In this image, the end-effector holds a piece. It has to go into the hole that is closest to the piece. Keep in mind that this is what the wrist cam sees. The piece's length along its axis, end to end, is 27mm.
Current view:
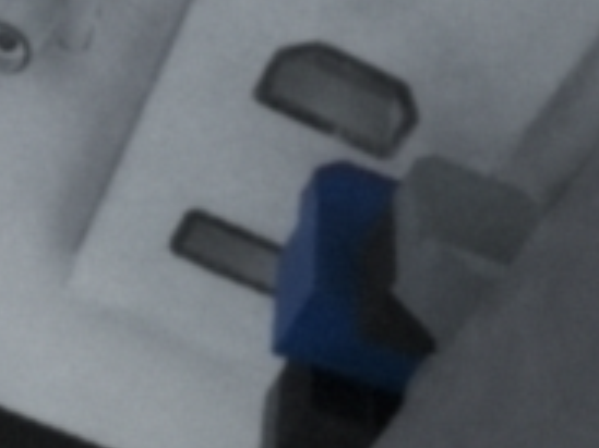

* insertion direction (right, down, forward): [0.12, -0.61, 0.78]

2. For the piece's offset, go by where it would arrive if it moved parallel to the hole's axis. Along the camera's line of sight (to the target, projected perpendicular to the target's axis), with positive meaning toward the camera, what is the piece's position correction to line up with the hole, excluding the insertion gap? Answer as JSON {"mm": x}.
{"mm": 3.1}
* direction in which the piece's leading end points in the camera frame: [-0.01, -0.65, 0.76]
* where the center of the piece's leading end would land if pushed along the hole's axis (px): [385, 124]
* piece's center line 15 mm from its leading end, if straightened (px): [359, 272]
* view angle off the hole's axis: 35°
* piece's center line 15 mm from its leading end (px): [374, 276]
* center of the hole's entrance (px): [342, 98]
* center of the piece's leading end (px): [372, 195]

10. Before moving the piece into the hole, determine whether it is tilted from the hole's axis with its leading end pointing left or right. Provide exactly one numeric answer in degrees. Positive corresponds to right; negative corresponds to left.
-7
